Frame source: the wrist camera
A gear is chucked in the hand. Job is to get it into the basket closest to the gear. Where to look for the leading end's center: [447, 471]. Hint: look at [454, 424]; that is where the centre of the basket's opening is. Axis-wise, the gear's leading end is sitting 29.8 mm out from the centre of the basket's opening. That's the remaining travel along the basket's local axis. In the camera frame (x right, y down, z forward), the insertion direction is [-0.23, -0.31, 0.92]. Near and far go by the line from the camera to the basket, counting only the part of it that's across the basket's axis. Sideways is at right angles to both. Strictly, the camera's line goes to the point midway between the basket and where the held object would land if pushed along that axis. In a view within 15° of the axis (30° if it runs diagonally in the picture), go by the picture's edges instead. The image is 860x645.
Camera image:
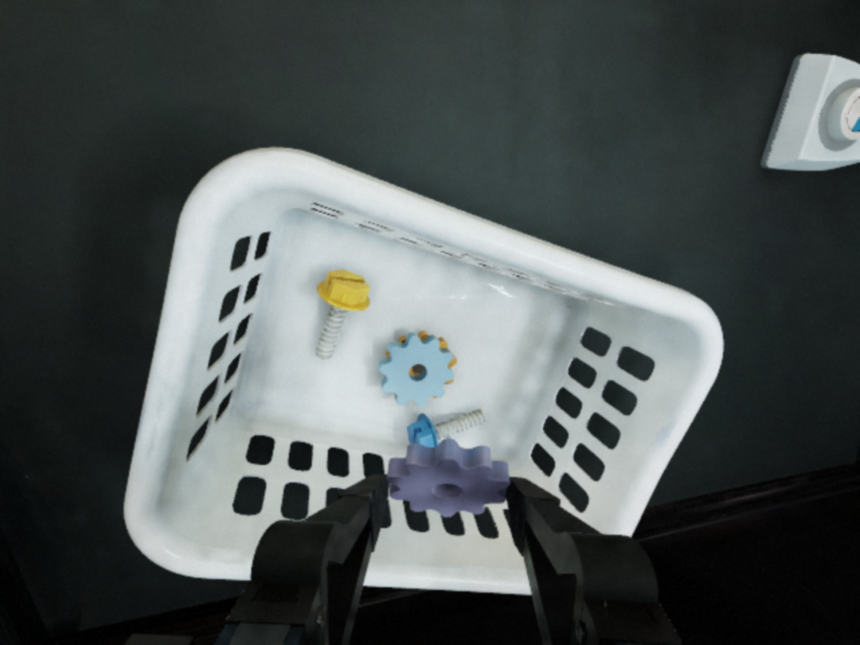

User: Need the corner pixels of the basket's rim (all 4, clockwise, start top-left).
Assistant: [238, 171], [705, 330], [579, 571], [156, 536]
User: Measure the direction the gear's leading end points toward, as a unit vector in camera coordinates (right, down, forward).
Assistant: [0.05, -0.68, 0.73]
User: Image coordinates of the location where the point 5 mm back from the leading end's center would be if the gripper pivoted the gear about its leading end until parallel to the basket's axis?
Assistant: [450, 478]
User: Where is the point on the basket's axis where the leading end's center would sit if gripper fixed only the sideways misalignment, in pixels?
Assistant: [472, 459]
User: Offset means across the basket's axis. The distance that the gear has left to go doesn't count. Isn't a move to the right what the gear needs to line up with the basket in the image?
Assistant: Yes
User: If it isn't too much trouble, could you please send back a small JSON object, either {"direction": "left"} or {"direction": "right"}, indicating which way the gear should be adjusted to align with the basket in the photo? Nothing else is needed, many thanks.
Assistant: {"direction": "right"}
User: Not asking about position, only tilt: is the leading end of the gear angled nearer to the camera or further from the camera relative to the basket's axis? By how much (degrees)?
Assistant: 18.0° nearer
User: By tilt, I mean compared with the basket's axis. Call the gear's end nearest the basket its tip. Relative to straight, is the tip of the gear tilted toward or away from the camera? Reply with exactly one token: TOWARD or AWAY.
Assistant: TOWARD
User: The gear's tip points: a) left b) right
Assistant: b
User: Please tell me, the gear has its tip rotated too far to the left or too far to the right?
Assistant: Too far to the right.
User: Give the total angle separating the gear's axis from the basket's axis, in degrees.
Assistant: 28.9
